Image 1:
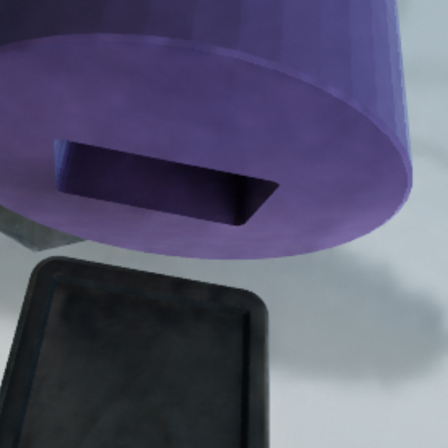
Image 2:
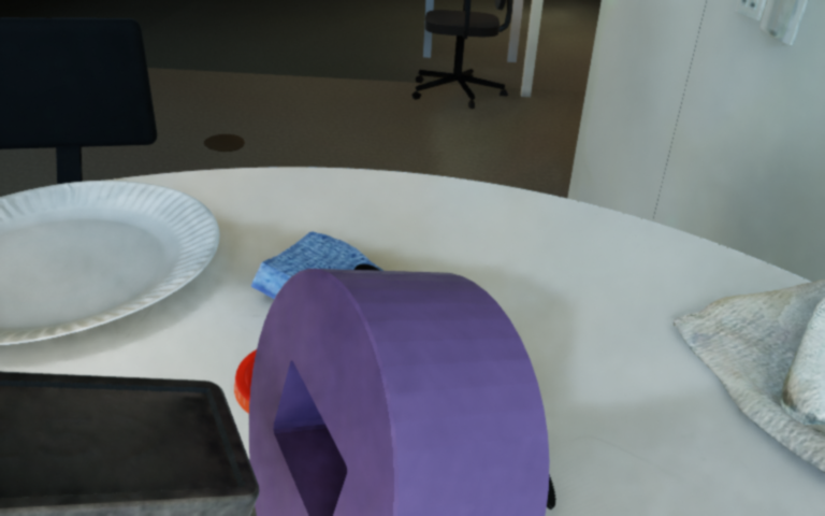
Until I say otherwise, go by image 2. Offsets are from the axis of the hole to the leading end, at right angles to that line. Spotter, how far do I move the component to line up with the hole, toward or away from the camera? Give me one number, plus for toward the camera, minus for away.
+2.7 mm
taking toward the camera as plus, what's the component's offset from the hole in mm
-2.7 mm
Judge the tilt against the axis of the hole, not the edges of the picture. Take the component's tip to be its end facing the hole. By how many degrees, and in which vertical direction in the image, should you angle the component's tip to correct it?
4.9° up
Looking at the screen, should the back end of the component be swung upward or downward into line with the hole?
downward
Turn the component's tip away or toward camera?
toward
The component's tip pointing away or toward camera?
away
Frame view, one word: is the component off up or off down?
down
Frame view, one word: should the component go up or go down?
up
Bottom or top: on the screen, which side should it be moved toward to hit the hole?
top
